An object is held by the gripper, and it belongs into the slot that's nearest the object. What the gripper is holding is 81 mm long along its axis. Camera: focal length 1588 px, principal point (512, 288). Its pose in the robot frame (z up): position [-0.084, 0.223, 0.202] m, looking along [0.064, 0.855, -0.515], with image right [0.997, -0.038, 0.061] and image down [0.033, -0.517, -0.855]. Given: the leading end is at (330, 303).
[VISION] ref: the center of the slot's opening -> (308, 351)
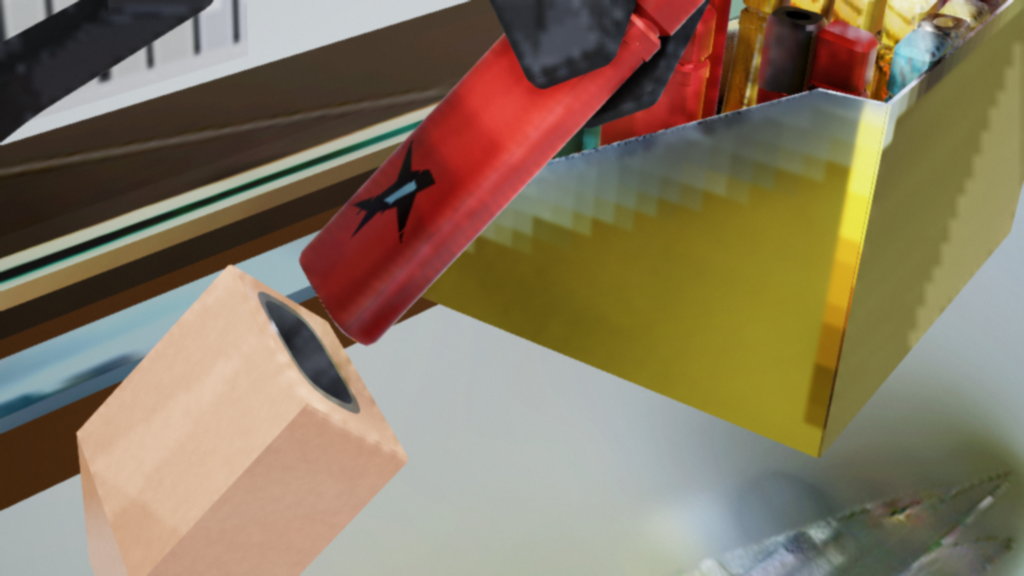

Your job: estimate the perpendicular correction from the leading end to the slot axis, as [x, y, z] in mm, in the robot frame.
[2.7, 5.7, -4.0]
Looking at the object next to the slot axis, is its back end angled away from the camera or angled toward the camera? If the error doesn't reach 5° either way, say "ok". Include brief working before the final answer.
Leading end at (330, 303)
30 mm back along its center line: (454, 171)
If it were straight, that would be at (453, 171)
The difference has a component of 0.0 px toward the camera
At about 0.8 px/mm, that's 0.0 / 0.8 = 0.0 mm
Its back end leans asin(0.0 / 30) = 0° that way
=> ok
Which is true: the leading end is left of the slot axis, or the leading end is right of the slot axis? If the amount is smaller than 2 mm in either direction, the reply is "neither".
Left
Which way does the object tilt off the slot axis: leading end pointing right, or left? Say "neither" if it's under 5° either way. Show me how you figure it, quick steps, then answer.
Leading end at (330, 303)
30 mm back along its center line: (454, 171)
If it were straight, that would be at (453, 171)
The difference has a component of 1.3 px right
At about 6.22 px/mm, that's 1.3 / 6.22 = 0.2 mm
Its back end leans asin(0.2 / 30) = 0° that way
=> neither
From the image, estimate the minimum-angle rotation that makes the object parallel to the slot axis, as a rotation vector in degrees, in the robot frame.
[0, 0, 0]
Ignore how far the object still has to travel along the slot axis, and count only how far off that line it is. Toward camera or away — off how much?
7.0 mm toward the camera.
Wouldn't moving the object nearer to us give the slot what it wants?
No
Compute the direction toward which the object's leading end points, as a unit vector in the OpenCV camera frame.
[-0.68, 0.71, 0.16]
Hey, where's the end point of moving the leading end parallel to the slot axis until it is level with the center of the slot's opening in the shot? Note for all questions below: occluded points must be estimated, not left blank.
(289, 349)
